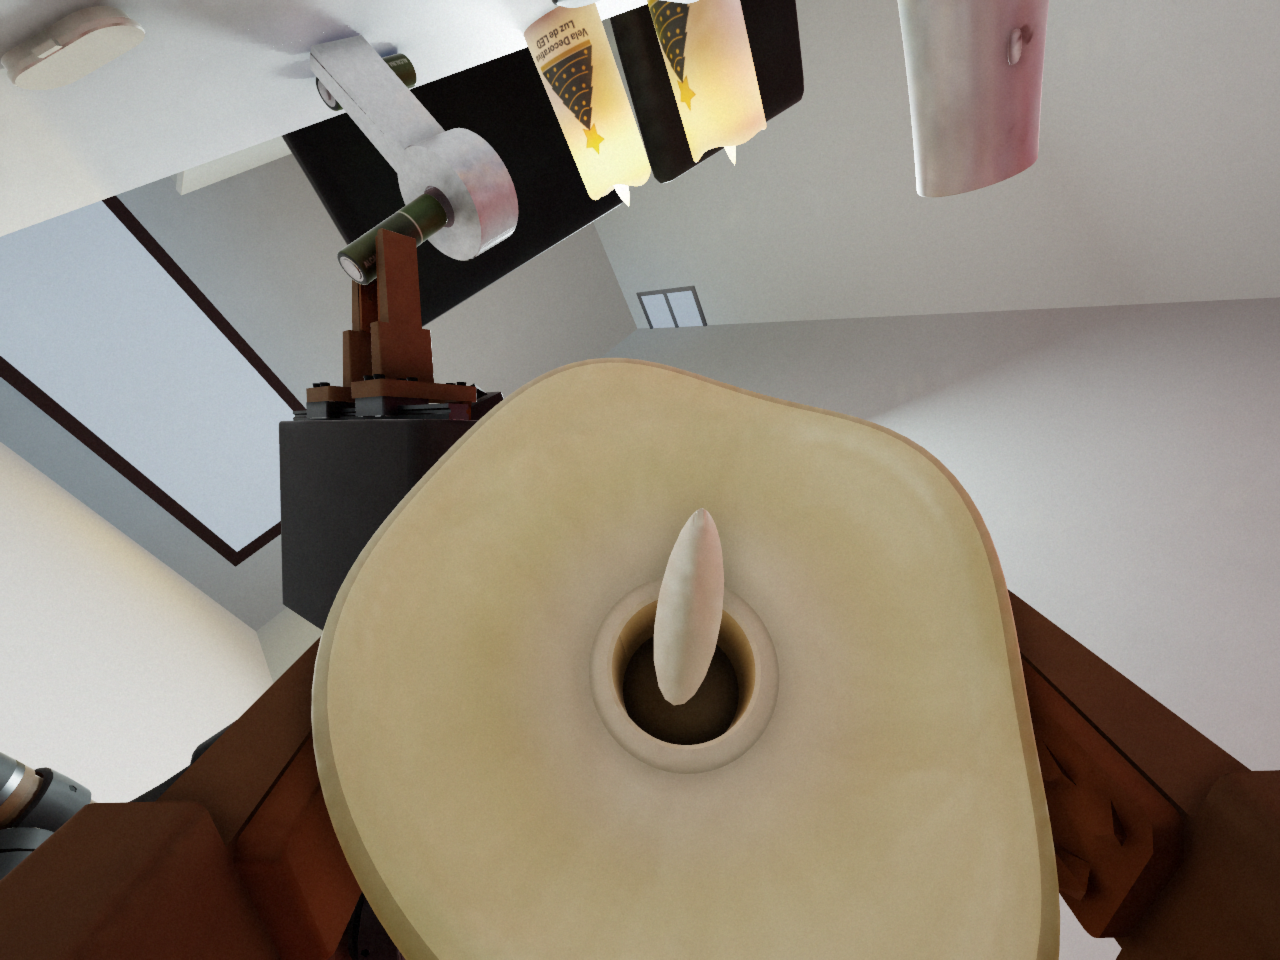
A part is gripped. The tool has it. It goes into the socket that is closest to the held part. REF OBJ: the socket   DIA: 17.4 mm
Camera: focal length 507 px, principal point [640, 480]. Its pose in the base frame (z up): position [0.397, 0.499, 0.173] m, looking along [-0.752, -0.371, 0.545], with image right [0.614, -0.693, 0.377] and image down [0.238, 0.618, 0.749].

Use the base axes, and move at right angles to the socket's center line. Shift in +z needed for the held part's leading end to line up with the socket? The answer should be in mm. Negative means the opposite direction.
0.0
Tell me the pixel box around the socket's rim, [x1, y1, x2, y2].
[424, 185, 454, 227]
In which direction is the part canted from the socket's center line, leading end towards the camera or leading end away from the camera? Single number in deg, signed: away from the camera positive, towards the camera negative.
0
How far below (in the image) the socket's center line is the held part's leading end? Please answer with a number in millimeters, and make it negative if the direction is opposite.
-0.1
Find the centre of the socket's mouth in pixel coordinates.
[439, 207]
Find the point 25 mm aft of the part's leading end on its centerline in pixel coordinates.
[396, 237]
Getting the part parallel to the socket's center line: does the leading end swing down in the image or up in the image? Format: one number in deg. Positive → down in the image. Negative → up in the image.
6
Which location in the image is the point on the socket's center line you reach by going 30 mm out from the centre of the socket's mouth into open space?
[386, 233]
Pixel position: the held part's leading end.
[436, 208]
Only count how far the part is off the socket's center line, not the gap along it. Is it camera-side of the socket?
Yes.
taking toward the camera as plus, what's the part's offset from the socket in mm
+2.7 mm
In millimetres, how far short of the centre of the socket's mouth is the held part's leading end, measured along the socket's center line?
3.5 mm
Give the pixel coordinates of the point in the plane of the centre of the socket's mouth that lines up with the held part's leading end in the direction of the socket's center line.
[442, 205]
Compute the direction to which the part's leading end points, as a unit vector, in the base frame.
[-0.25, -0.96, -0.11]
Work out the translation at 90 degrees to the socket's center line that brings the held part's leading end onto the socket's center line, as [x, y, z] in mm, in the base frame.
[-2.6, 0.7, 0.0]
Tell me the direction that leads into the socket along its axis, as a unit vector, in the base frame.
[-0.26, -0.97, 0.00]
